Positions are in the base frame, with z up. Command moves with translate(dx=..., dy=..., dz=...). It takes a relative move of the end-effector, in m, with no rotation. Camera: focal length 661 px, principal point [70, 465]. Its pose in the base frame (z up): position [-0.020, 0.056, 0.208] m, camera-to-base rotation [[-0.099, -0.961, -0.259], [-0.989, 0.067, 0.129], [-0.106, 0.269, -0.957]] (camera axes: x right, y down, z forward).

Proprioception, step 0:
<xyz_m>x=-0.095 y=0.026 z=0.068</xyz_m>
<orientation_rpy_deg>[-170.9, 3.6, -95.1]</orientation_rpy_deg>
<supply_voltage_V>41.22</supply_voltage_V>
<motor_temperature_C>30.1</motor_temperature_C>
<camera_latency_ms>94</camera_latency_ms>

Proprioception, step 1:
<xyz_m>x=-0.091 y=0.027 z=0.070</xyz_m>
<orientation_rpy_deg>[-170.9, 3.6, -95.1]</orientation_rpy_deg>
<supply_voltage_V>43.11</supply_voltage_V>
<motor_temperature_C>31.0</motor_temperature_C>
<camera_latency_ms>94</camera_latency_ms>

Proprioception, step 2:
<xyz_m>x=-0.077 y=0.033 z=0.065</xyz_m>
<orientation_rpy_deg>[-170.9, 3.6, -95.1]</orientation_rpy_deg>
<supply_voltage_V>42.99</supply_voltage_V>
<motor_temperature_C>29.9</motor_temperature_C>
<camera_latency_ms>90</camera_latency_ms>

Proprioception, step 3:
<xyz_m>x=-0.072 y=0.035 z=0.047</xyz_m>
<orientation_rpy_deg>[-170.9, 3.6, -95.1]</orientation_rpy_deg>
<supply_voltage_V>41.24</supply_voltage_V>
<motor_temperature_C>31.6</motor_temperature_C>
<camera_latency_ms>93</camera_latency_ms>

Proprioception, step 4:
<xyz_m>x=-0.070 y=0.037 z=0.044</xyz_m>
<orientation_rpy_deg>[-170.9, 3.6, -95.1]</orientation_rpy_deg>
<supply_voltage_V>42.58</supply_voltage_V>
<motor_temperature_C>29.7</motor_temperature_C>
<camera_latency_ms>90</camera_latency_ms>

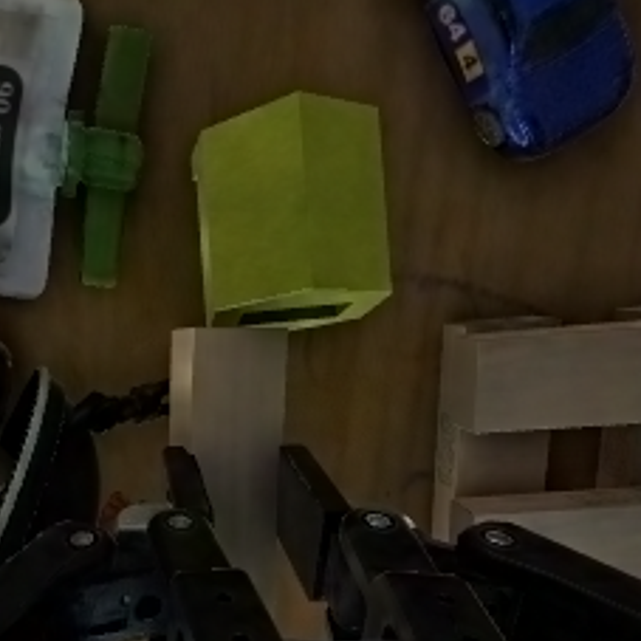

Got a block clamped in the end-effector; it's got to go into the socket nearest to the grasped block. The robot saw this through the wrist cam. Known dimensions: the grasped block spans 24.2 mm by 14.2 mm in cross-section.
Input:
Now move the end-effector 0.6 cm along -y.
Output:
translate(dx=0.000, dy=-0.006, dz=0.000)

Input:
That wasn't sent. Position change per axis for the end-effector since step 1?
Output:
x=0.021 y=0.010 z=-0.026
